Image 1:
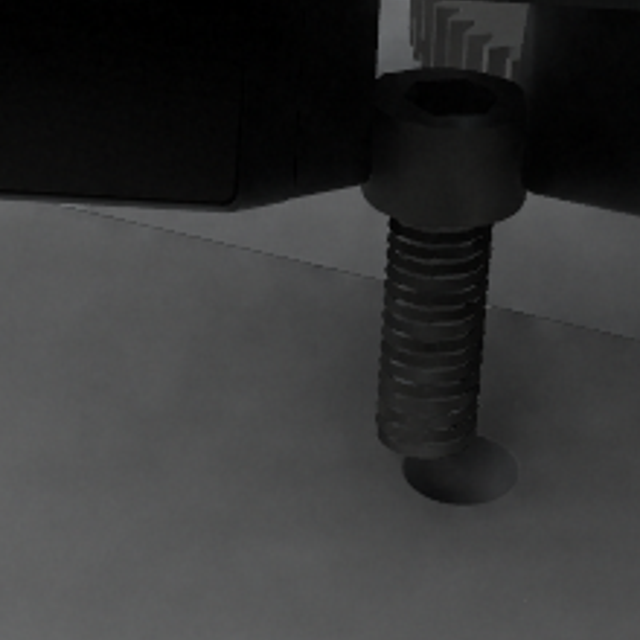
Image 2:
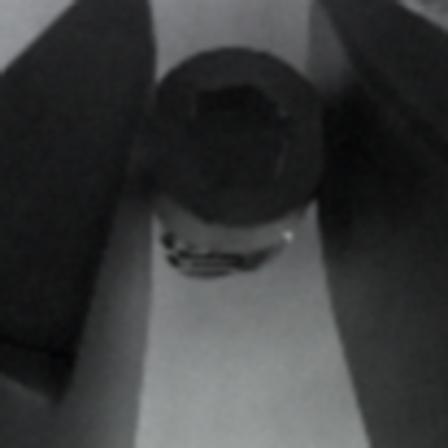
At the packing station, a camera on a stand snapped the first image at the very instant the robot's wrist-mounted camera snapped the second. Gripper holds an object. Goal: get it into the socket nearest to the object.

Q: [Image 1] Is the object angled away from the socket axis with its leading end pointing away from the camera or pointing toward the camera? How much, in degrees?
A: toward, 8.7°
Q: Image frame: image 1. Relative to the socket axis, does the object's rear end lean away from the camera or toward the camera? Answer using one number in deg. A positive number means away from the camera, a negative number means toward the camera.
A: 8.7
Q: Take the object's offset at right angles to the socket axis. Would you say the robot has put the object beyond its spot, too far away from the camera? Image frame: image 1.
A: No
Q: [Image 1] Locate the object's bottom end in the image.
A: [425, 433]
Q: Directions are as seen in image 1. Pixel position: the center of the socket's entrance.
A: [461, 467]
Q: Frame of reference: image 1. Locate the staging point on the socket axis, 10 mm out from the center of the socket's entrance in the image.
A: [467, 365]
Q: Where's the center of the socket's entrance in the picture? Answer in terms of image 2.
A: [238, 215]
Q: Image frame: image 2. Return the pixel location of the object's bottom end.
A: [205, 231]
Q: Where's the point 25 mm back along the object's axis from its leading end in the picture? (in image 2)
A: [232, 148]
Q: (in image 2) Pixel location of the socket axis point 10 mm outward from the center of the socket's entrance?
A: [247, 204]
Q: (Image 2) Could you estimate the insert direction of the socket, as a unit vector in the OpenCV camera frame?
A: [0.02, 0.28, 0.96]
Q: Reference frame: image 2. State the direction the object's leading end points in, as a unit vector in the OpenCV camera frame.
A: [0.00, 0.43, 0.90]
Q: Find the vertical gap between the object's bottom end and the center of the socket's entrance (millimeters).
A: 4 mm
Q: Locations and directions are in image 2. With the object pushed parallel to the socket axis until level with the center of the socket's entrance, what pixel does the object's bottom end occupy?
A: [202, 235]
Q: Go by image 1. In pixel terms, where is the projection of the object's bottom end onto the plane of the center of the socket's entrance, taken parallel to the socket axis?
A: [422, 479]
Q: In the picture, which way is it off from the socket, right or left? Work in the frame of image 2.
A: left
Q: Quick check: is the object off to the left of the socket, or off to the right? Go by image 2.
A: It's off to the left.
